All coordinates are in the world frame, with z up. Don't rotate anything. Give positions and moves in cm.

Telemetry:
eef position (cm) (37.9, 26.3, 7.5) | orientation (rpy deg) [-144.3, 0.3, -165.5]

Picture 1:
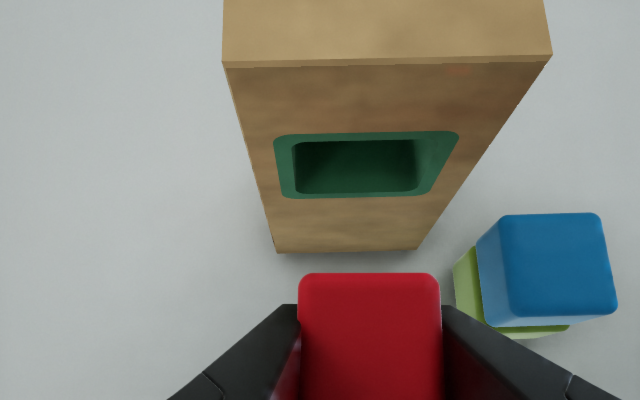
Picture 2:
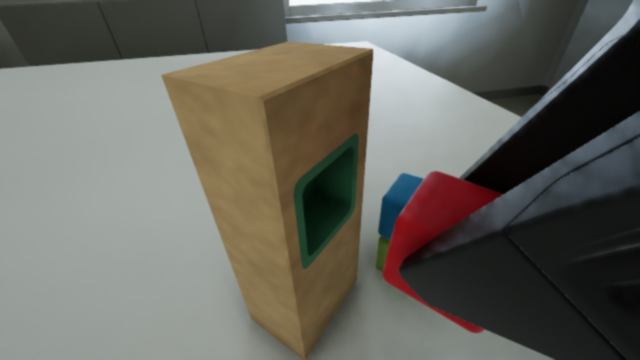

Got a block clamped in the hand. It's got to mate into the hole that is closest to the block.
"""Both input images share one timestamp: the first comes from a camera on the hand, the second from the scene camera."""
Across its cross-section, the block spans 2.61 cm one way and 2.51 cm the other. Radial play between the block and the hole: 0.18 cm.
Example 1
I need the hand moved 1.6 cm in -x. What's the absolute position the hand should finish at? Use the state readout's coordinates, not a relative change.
(36.3, 26.3, 7.5)
